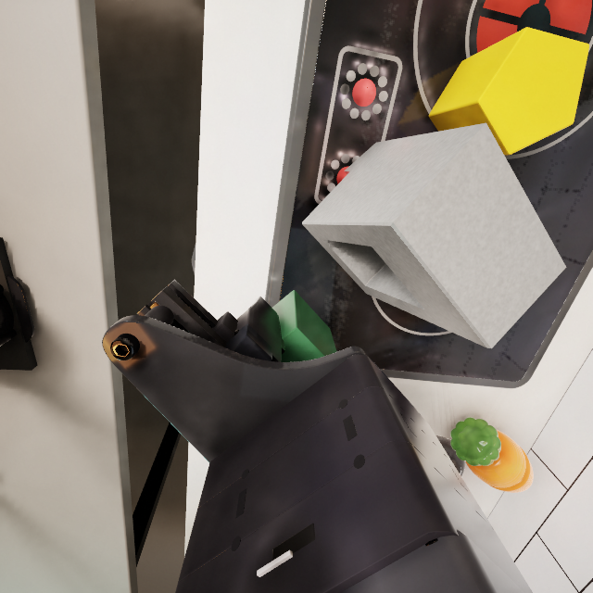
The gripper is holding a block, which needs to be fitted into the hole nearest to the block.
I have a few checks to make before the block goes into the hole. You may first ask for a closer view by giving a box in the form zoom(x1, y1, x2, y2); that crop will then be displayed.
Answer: zoom(260, 160, 520, 420)
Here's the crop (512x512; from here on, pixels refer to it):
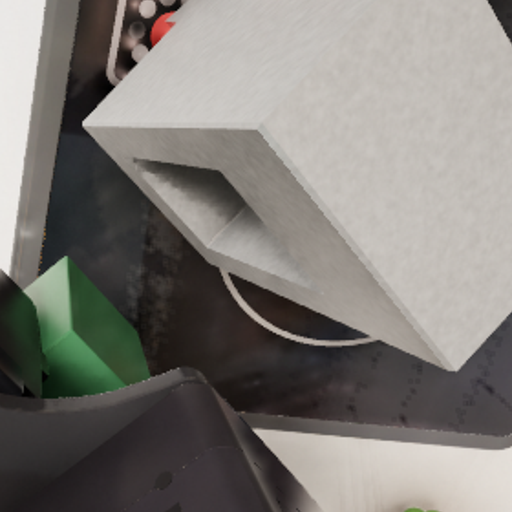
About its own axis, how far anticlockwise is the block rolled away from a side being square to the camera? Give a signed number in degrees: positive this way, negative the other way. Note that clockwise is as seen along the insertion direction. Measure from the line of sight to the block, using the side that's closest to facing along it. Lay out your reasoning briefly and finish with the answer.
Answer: Across its leading end, its midline runs from (68, 285) to (150, 373)
Square to the camera, that would run from (71, 280) to (151, 383)
So it's rolled about 24° clockwise
Answer: -24
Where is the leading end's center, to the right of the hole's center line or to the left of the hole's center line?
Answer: right
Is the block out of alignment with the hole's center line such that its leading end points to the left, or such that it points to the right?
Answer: right
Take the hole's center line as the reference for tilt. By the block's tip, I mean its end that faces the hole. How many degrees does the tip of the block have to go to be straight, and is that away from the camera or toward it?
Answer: 12°, away from the camera
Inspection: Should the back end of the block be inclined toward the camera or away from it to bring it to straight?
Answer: The back end should be inclined 12° toward the camera.
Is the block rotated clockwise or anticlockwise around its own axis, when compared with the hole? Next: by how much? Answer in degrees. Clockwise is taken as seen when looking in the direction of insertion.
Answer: anticlockwise, 4 degrees
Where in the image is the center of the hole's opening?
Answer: (212, 217)
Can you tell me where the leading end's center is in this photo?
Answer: (110, 331)
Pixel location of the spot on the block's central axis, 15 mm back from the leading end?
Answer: (54, 374)
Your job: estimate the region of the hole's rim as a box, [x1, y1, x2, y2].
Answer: [123, 156, 325, 295]
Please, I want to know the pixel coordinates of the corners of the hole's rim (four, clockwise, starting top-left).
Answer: (123, 156), (219, 170), (325, 295), (207, 247)
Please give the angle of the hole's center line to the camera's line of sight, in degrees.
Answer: 77 degrees
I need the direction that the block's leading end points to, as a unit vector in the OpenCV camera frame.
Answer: [0.76, -0.62, -0.20]
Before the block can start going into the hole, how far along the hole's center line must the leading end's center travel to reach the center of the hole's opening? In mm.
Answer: 29.9 mm
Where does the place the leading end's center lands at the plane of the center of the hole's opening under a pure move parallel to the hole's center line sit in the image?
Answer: (212, 222)
